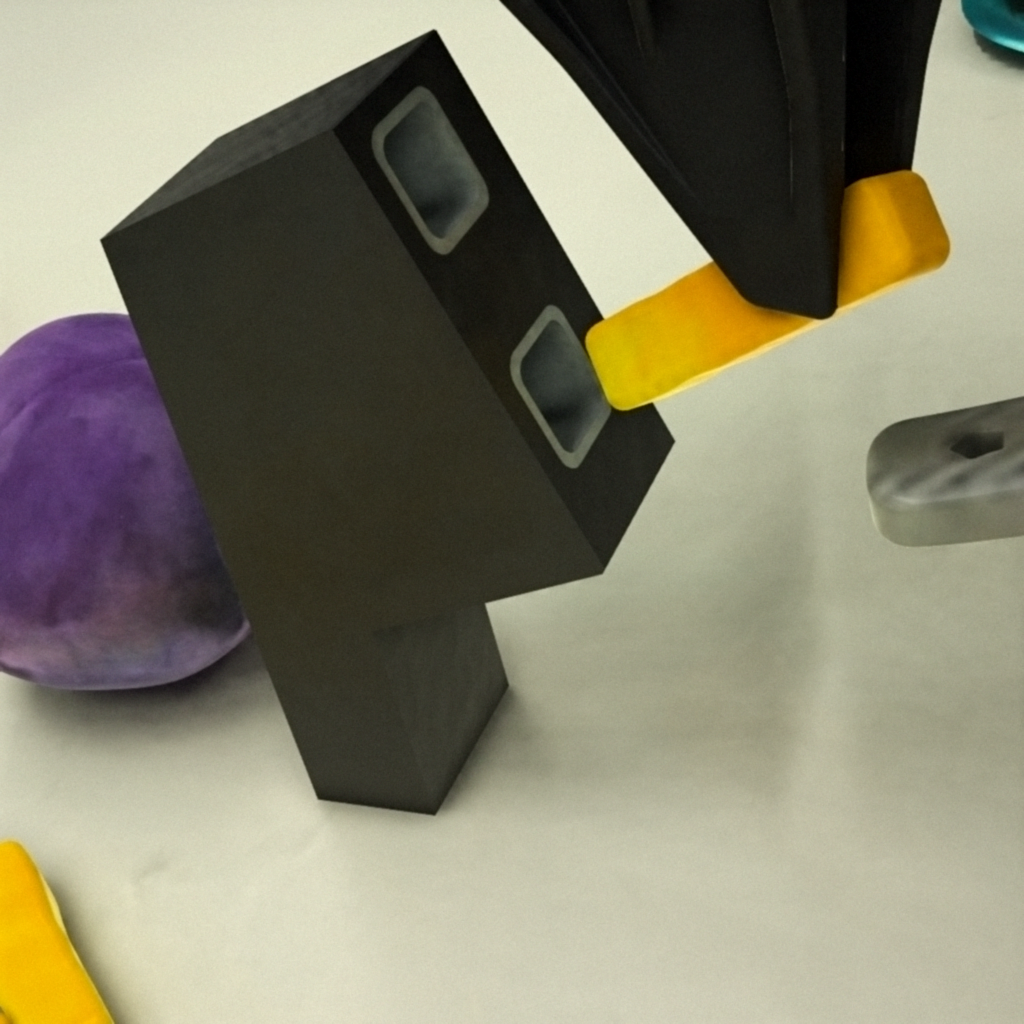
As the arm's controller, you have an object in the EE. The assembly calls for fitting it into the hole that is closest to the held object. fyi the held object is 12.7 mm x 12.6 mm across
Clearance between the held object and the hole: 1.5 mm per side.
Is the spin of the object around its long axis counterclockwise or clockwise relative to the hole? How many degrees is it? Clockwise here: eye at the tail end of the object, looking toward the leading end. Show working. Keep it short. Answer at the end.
Across its leading end, its midline runs from (599, 331) to (630, 407)
Matched to the hole, that would run from (589, 338) to (640, 400)
So it's rolled about 25° clockwise
Final answer: Clockwise, 25°

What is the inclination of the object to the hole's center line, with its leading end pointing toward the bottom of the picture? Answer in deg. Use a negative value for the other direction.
7

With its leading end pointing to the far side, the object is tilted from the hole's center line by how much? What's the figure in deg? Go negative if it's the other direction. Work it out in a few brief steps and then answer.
If it were straight, the object would be seen about 59° from end-on
It's seen about 48° from end-on
Its tail end leans 59 - 48 = 11° to the near side, so its leading end points to the far side
Final answer: 11

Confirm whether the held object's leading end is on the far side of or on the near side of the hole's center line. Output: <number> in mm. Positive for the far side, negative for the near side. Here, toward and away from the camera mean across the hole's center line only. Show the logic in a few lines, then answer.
Leading end at (615, 369), hole at (562, 386)
Gap along the axis ≈ 9.4 mm
Pushed straight in, it lands at (560, 387)
Its miss has a component of 2.1 px to the near side
Scale that way ≈ 3.83 px/mm
Offset = 2.1 / 3.83 = 0.5 mm
Final answer: -0.5

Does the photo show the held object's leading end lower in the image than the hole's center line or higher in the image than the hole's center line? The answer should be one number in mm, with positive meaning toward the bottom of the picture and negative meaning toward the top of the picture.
0.1

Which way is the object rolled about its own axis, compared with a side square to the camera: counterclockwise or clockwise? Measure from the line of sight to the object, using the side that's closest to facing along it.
Clockwise
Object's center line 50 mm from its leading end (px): (899, 223)
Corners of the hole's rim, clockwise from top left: (554, 313), (606, 401), (569, 460), (514, 370)
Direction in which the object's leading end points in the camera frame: [-0.62, 0.28, 0.73]
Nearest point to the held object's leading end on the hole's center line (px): (616, 368)
